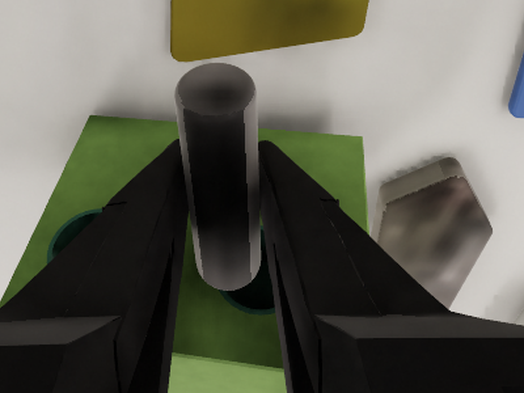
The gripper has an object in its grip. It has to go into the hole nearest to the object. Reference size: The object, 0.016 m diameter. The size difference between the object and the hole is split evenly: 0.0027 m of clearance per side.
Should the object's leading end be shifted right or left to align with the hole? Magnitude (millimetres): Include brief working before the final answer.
Leading end at x=228, y=262, hole at x=259, y=267
Gap along the axis ≈ 5.6 mm
Pushed straight in, it lands at x=229, y=274
Its miss has a component of 30.2 px left
Scale that way ≈ 3.91 px/mm
Offset = 30.2 / 3.91 = 7.7 mm
Final answer: Right, 7.7 mm
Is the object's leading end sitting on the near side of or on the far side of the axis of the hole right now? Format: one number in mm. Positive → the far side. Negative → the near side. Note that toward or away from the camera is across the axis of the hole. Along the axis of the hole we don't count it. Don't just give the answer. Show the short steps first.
Leading end at x=228, y=262, hole at x=259, y=267
Gap along the axis ≈ 5.6 mm
Pushed straight in, it lands at x=229, y=274
Its miss has a component of 6.2 px to the near side
Scale that way ≈ 3.79 px/mm
Offset = 6.2 / 3.79 = 1.6 mm
Final answer: -1.6
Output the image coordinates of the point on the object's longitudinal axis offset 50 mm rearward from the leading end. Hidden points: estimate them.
x=217, y=118
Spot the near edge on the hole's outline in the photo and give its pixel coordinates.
x=263, y=310
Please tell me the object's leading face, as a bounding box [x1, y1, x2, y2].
[197, 233, 260, 293]
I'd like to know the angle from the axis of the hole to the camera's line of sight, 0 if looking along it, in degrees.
31 deg
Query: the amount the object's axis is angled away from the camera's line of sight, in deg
31 deg
